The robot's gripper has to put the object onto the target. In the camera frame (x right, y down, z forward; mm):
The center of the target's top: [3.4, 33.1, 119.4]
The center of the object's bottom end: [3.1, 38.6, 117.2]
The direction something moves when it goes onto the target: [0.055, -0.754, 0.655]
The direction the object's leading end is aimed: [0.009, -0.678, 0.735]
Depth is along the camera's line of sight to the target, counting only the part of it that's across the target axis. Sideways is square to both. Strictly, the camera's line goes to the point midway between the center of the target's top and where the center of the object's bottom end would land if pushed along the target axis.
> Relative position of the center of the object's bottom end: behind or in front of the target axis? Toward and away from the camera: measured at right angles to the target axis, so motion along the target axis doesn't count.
behind
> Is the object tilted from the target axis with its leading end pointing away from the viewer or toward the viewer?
away
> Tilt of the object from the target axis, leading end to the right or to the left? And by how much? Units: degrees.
2.6 degrees left
